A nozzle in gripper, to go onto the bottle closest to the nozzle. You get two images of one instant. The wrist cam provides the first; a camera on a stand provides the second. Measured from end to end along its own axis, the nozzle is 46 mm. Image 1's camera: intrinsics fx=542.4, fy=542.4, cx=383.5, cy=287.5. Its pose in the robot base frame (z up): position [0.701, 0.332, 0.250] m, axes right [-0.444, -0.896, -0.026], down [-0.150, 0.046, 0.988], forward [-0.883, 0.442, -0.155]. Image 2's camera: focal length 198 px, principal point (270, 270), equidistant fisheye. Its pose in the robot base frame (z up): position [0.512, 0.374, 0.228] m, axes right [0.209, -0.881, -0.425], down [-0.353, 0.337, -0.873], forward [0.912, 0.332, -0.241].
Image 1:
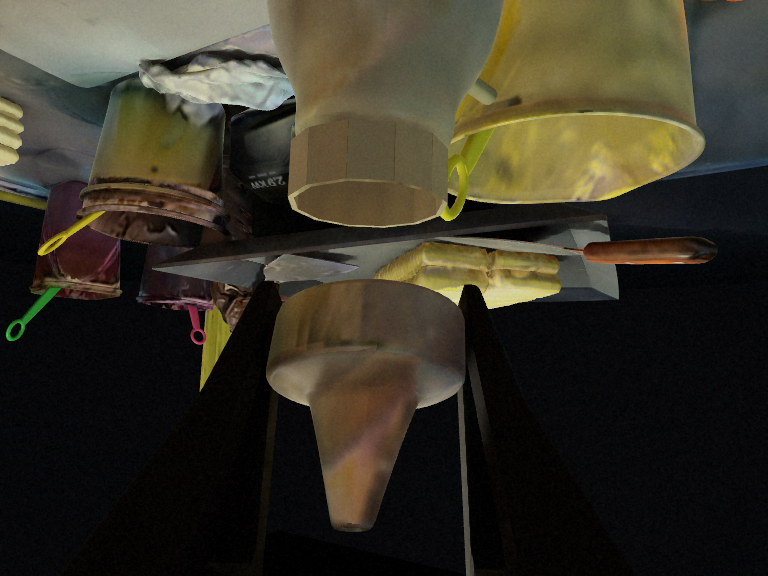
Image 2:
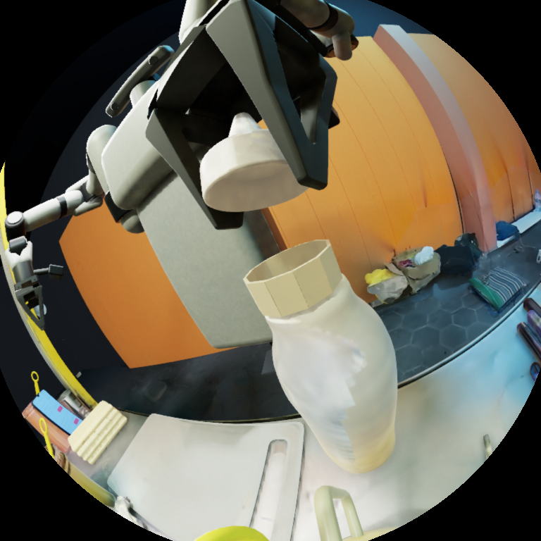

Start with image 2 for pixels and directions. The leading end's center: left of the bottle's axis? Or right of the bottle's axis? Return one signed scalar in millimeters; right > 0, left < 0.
1

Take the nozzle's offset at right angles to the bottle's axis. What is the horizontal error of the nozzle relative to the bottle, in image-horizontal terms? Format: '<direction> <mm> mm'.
right 1 mm

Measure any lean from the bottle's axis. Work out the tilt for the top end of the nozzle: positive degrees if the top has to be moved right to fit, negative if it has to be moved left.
-14.9°

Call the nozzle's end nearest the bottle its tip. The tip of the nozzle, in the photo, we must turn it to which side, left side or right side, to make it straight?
right

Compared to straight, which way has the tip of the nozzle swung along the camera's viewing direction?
Toward the camera
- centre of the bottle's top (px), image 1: (367, 206)
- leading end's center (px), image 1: (370, 320)
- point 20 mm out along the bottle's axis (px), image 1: (365, 286)
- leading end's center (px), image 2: (259, 194)
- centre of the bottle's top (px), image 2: (286, 259)
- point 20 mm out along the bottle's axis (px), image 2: (265, 214)
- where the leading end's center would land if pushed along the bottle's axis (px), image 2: (289, 258)
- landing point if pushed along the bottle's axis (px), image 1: (374, 206)

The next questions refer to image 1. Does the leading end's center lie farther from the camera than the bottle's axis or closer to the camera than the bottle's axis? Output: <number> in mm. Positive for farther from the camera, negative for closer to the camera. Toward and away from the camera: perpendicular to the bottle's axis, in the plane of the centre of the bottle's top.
0

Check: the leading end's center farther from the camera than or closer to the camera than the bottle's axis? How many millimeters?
0 mm
